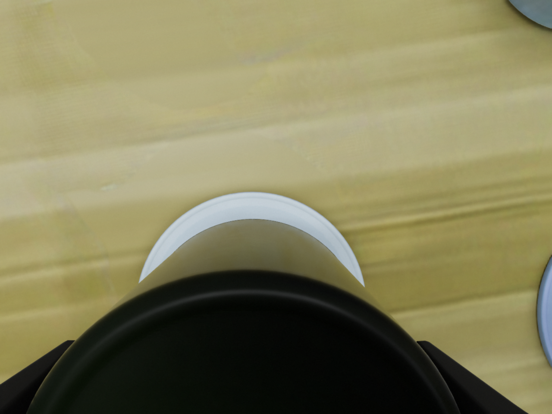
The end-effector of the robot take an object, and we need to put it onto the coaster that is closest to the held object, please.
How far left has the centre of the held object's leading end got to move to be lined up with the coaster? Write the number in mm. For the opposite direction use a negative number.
0.6
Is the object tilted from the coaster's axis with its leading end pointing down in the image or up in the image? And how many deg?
up, 3°
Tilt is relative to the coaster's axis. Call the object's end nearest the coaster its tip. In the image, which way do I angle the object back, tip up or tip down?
Tip down
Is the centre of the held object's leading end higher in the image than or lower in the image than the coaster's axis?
lower
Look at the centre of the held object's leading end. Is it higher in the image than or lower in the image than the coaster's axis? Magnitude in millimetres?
lower, 1.9 mm
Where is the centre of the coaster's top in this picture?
(252, 307)
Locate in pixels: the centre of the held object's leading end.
(253, 326)
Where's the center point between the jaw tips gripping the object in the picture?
(250, 359)
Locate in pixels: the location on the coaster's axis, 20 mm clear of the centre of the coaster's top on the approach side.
(251, 319)
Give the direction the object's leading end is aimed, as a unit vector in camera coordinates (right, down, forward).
[-0.04, -0.06, 1.00]
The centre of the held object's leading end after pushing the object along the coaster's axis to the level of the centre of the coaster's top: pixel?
(253, 311)
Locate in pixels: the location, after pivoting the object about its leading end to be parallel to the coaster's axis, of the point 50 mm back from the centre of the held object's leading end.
(251, 379)
